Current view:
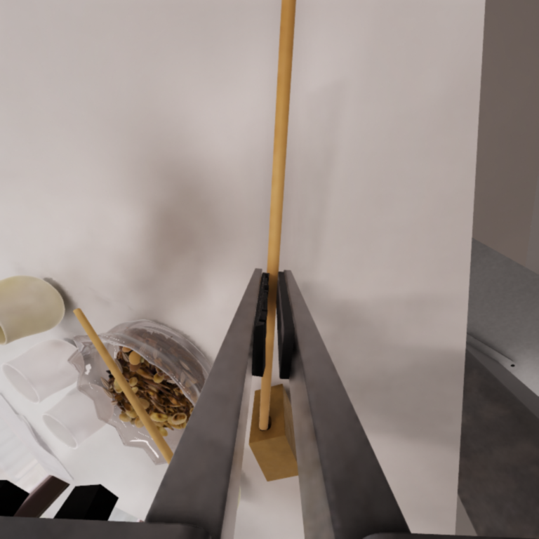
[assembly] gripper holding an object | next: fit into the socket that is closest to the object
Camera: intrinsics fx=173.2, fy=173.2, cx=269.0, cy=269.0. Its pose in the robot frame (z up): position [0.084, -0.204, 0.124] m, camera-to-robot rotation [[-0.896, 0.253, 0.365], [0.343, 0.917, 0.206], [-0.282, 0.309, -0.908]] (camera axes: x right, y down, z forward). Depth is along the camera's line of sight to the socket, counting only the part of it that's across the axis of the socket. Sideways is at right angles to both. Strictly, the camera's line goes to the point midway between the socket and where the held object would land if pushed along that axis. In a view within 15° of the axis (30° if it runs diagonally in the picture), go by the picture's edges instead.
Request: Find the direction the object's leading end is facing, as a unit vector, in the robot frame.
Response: [0.41, 0.91, 0.00]
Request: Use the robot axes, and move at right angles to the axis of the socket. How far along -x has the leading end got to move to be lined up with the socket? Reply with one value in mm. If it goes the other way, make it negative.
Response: -0.1
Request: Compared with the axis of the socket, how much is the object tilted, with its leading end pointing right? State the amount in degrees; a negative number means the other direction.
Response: -16
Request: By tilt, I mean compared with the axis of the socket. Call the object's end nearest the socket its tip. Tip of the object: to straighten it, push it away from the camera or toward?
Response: Toward
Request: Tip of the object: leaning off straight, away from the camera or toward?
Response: Away
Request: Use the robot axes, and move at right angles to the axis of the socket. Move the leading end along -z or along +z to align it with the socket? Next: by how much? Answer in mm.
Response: 2.8 mm -z
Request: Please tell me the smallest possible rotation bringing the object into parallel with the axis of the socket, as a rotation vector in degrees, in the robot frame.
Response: [0, 0, 23]
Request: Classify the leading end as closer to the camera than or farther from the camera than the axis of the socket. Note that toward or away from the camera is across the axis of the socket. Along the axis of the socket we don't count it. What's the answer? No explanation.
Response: closer
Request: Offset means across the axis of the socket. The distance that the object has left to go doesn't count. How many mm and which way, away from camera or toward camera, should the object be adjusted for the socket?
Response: 2.1 mm away from the camera.
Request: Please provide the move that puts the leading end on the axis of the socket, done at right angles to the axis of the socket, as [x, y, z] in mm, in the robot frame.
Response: [0.1, 0.0, -2.8]
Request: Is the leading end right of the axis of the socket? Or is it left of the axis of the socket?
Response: left
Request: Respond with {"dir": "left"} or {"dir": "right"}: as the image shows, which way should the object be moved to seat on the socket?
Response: {"dir": "right"}
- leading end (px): [263, 425]
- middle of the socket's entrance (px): [265, 423]
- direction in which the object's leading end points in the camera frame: [-0.05, 0.94, 0.34]
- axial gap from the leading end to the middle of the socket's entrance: 2.0 mm
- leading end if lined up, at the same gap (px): [264, 421]
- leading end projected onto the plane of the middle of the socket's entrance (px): [264, 427]
